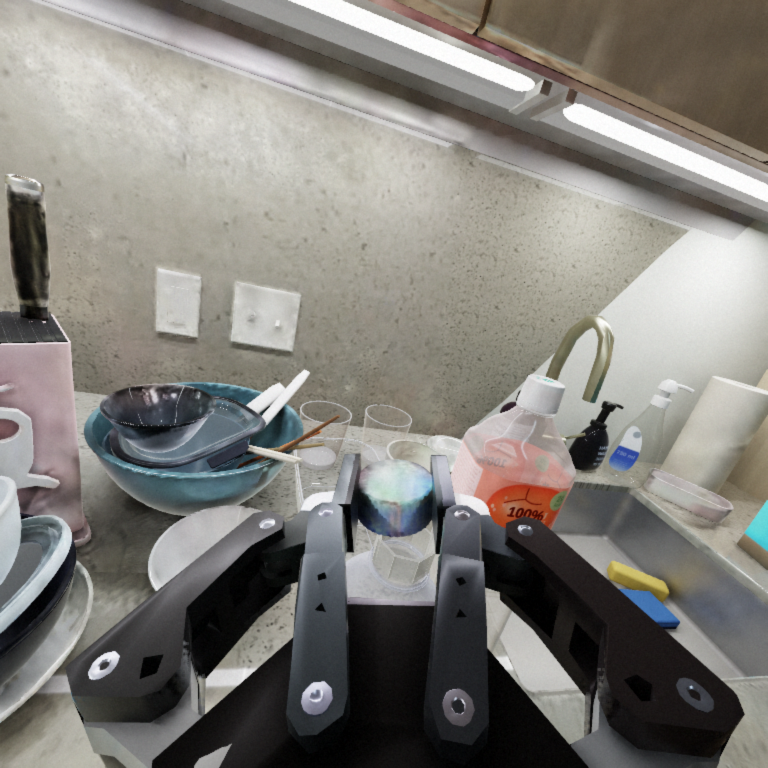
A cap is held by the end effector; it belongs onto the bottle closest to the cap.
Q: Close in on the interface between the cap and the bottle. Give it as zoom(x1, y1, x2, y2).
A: zoom(290, 420, 470, 600)
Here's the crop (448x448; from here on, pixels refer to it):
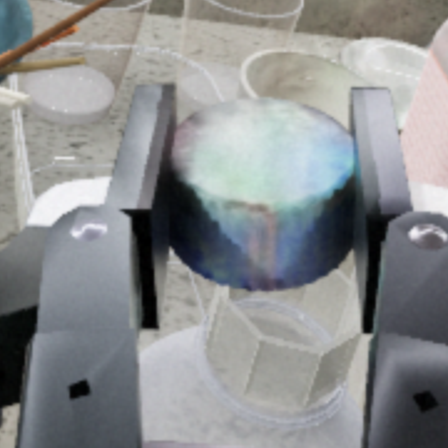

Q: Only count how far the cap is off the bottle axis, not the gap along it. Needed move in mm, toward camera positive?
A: -4.7 mm

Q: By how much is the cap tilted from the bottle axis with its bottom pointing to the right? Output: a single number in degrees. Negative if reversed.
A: 13
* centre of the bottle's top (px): (291, 292)
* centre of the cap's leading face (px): (260, 223)
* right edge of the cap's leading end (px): (356, 240)
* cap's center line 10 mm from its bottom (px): (261, 175)
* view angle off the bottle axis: 50°
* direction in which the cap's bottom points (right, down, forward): [-0.01, 0.95, 0.32]
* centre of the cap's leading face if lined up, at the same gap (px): (313, 225)
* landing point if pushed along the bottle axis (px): (240, 292)
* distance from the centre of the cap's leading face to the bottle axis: 10.1 mm
